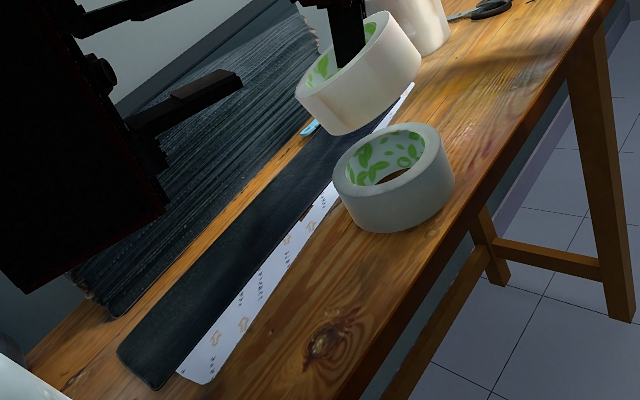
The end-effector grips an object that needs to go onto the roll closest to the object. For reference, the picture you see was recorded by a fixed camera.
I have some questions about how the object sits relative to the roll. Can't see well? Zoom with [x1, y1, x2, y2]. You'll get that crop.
[270, 0, 530, 260]
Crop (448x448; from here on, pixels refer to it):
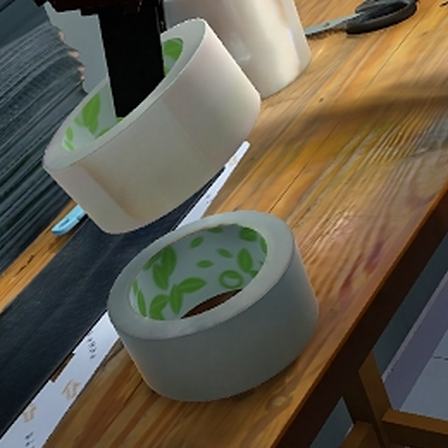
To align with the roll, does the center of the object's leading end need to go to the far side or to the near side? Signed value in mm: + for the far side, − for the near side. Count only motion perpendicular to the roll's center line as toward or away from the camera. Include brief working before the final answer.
Bottom at (175, 160), roll at (196, 270)
Gap along the axis ≈ 48.6 mm
Pushed straight on, it lands at (208, 233)
Its miss has a component of 27.6 px to the far side
Scale that way ≈ 0.93 px/mm
Offset = 27.6 / 0.93 = 29.7 mm
So: -29.7
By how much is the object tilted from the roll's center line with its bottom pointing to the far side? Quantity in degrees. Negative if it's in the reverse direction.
-4
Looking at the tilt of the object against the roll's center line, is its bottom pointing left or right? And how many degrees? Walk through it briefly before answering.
Bottom at (175, 160)
30 mm back along its center line: (139, 117)
If it were straight, that would be at (151, 110)
The difference has a component of 14.2 px left
At about 2.02 px/mm, that's 14.2 / 2.02 = 7.0 mm
Its back end leans asin(7.0 / 30) = 13° that way, so its bottom points right
So: Right, 13 degrees
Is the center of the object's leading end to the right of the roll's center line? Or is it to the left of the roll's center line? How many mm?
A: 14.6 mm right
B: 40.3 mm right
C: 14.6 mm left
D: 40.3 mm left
A
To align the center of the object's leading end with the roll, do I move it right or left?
Left
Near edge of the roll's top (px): (219, 324)
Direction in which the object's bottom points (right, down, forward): [0.65, 0.63, 0.43]
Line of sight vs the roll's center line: 58 degrees
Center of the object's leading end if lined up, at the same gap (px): (159, 195)
